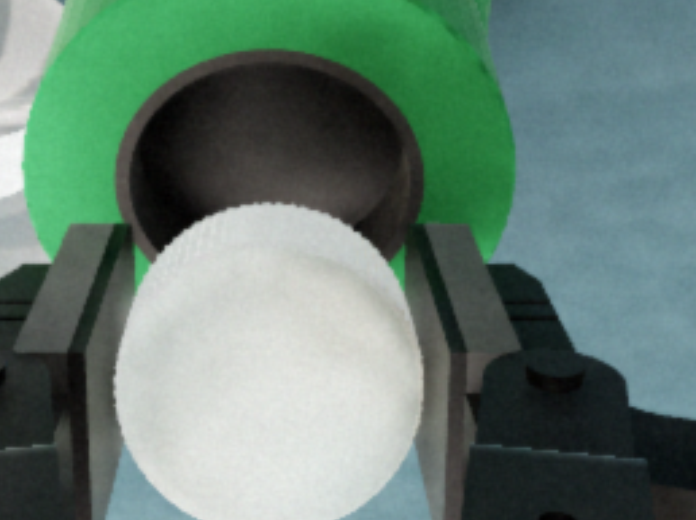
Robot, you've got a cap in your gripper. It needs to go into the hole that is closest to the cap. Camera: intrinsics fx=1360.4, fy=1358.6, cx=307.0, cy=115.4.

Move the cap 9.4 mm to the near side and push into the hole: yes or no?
No. Swing the cap's back end 21° to the far side, pivoting on its leading end. Then make that move, and guide it straight in.

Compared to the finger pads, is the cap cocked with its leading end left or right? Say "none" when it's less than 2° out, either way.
none

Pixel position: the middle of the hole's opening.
[269, 186]

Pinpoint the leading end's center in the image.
[270, 340]

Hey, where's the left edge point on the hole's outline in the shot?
[129, 184]

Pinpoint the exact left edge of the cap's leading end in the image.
[128, 338]

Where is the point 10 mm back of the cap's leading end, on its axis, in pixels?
[269, 369]

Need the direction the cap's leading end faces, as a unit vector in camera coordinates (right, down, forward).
[-0.02, -0.15, 0.99]

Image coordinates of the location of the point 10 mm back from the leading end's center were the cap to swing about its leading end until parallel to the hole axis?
[269, 398]

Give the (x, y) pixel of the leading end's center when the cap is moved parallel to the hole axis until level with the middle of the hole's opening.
[271, 248]
